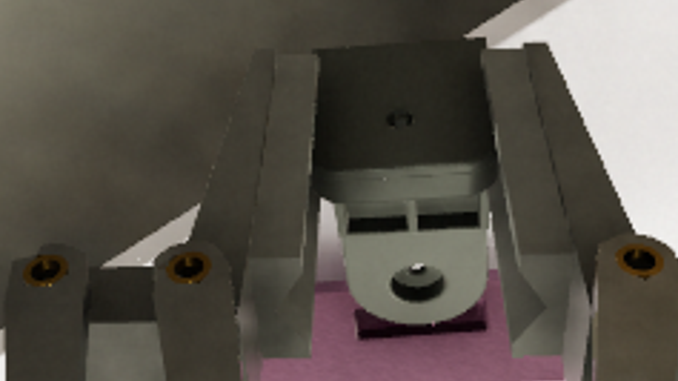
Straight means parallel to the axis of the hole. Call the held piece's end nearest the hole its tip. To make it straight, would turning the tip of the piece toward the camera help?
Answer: No
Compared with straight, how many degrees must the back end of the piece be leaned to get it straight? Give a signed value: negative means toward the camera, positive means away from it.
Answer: -14°
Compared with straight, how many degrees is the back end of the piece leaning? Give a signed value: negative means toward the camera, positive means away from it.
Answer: +14°
